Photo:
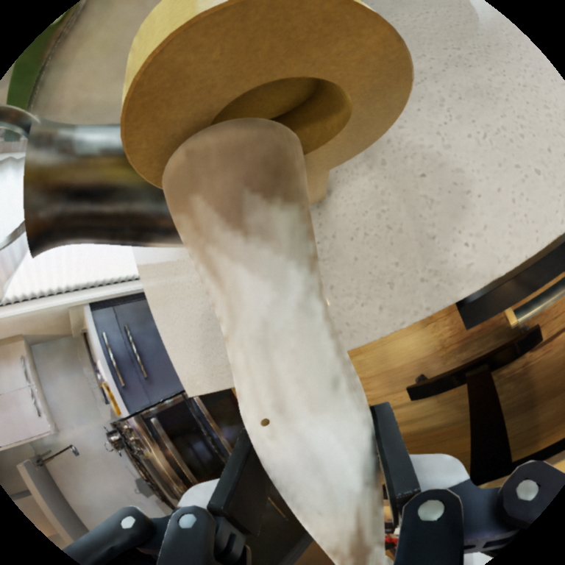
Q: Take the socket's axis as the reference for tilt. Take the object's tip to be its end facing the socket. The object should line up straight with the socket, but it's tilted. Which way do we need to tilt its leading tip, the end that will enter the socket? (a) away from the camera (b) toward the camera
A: a

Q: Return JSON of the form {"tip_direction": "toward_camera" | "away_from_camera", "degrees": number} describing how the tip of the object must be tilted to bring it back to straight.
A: {"tip_direction": "away_from_camera", "degrees": 1.9}

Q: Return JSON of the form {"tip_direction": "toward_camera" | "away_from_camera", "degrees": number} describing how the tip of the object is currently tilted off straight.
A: {"tip_direction": "toward_camera", "degrees": 1.9}

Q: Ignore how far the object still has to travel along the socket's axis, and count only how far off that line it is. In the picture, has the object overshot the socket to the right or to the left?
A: It has overshot to the left.

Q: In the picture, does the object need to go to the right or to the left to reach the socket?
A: It needs to go to the right.

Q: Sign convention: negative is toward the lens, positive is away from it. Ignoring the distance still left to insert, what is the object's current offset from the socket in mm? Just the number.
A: 1.8

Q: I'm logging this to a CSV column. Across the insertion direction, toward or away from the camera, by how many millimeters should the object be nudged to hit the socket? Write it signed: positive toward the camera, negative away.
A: 1.8

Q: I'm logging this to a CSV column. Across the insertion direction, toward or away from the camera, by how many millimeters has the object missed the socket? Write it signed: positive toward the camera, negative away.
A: -1.8
